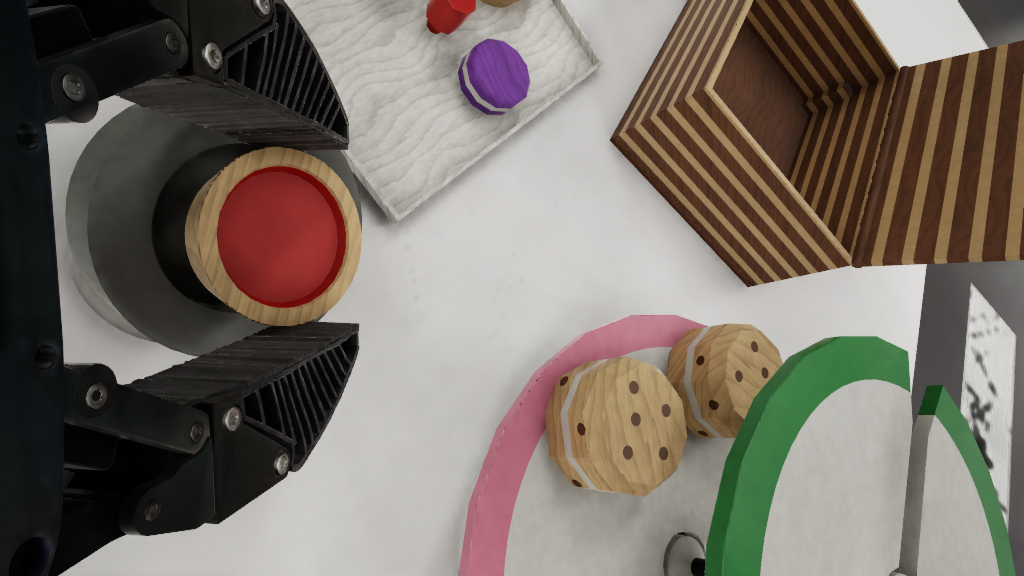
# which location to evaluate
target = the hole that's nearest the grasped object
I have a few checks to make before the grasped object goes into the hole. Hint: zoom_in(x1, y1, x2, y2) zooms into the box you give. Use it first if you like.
zoom_in(60, 50, 370, 360)
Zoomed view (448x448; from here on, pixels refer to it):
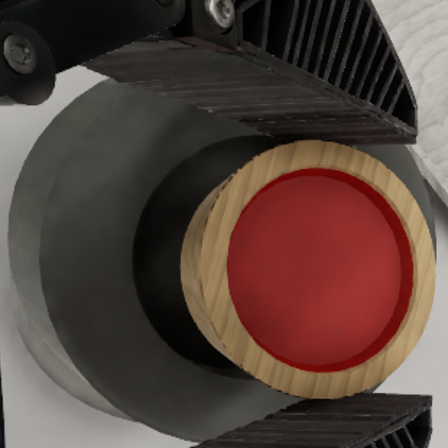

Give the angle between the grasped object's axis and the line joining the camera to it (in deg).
29°

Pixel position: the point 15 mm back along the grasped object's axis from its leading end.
[325, 271]

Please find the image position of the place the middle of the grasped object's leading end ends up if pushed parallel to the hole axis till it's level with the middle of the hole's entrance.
[268, 264]

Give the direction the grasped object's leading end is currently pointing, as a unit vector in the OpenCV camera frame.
[-0.77, -0.05, 0.64]

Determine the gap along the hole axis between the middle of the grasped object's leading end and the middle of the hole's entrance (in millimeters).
9.6 mm

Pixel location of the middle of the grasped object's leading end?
[287, 271]

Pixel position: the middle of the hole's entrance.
[268, 260]

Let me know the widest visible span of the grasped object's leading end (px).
212 px

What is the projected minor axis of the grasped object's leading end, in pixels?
198 px

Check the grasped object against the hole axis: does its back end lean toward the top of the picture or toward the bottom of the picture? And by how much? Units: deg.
Up, 11°
